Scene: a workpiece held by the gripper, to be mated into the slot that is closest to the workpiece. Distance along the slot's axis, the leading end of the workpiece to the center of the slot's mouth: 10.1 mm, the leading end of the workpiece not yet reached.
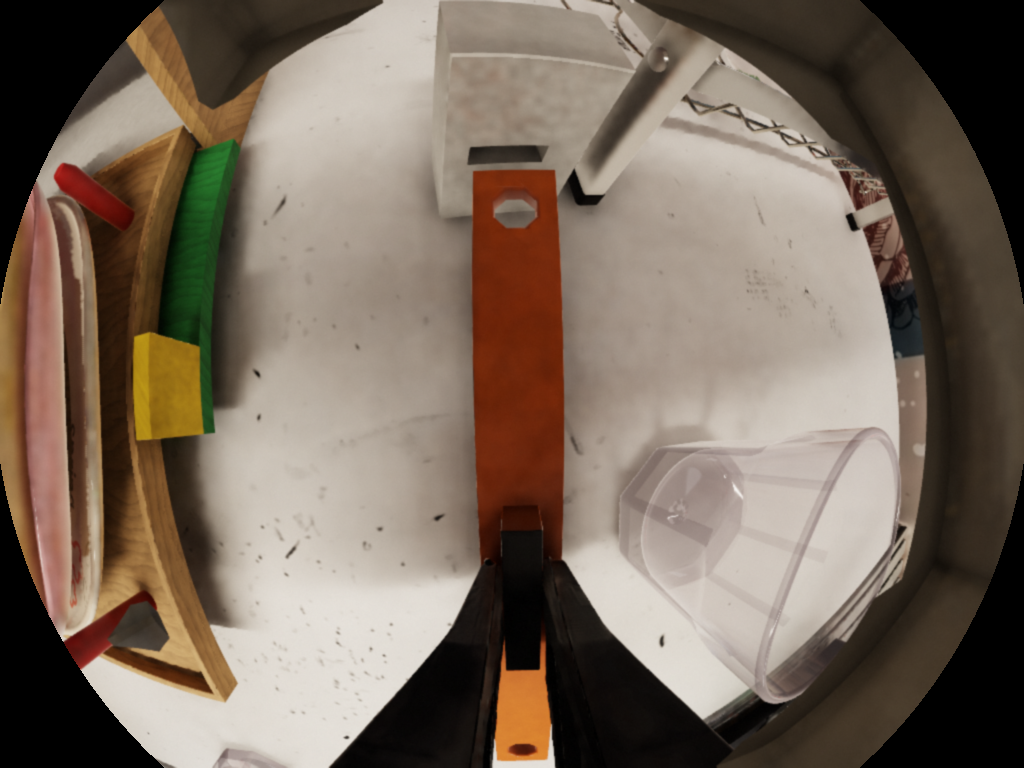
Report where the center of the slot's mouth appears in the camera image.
(507,154)

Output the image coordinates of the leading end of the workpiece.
(514,175)

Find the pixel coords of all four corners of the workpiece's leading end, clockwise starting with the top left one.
(472,170), (555,169), (552,182), (475,183)

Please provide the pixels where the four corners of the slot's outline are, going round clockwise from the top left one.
(469,147), (549,145), (541,162), (467,165)

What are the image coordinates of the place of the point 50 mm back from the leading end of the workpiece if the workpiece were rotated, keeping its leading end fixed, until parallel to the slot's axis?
(551,333)

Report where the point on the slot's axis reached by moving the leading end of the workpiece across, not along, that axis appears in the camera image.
(514,178)

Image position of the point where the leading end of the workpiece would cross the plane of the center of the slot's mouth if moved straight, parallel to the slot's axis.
(507,151)

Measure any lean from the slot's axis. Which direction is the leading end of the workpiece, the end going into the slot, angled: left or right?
right

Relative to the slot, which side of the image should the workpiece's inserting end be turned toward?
Left

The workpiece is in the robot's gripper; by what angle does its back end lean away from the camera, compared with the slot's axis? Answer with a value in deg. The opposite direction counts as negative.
2.7

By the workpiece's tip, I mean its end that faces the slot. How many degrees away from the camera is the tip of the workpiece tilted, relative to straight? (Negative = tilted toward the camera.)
-2.7°

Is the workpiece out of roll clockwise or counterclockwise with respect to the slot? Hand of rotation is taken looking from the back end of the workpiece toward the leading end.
Counterclockwise

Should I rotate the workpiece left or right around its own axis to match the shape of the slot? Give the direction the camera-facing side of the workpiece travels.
Right
